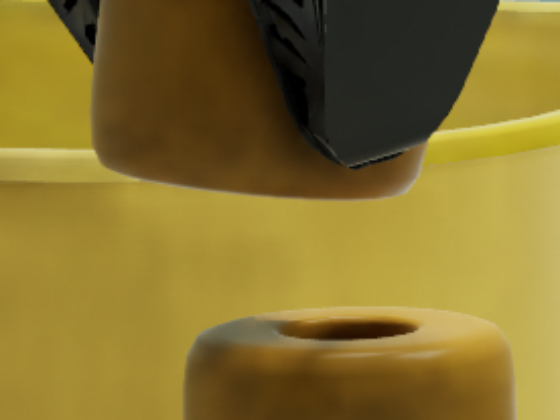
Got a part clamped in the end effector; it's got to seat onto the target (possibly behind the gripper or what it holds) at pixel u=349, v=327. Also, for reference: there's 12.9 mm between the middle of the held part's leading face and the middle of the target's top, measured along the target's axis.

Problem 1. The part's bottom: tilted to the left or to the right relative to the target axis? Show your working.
Bottom at [254, 182]
10 mm back along its center line: [265, 63]
If it were straight, that would be at [251, 63]
The difference has a component of 14.5 px to the right
At about 12.16 px/mm, that's 14.5 / 12.16 = 1.2 mm
Its tail end leans asin(1.2 / 10) = 7° that way, so its bottom points to the left
=> Left
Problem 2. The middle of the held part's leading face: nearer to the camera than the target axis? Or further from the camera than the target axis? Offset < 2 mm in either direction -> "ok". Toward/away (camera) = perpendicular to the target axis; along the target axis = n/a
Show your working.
Bottom at [254, 182], target at [349, 327]
Gap along the axis ≈ 12.9 mm
Pushed straight on, it lands at [257, 335]
Its miss has a component of 5.9 px nearer to the camera
Scale that way ≈ 1.91 px/mm
Offset = 5.9 / 1.91 = 3.1 mm
=> Nearer
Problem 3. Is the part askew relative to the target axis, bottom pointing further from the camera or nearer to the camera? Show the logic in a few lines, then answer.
Bottom at [254, 182]
10 mm back along its center line: [265, 63]
If it were straight, that would be at [251, 63]
The difference has a component of 0.5 px further from the camera
At about 1.3 px/mm, that's 0.5 / 1.3 = 0.4 mm
Its tail end leans asin(0.4 / 10) = 2° that way, so its bottom points nearer to the camera
=> Nearer
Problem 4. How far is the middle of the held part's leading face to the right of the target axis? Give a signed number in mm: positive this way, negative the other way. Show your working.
Bottom at [254, 182], target at [349, 327]
Gap along the axis ≈ 12.9 mm
Pushed straight on, it lands at [257, 335]
Its miss has a component of 91.5 px to the left
Scale that way ≈ 12.01 px/mm
Offset = 91.5 / 12.01 = 7.6 mm
=> -7.6
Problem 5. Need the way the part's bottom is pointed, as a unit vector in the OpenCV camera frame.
[-0.11, 0.99, 0.07]
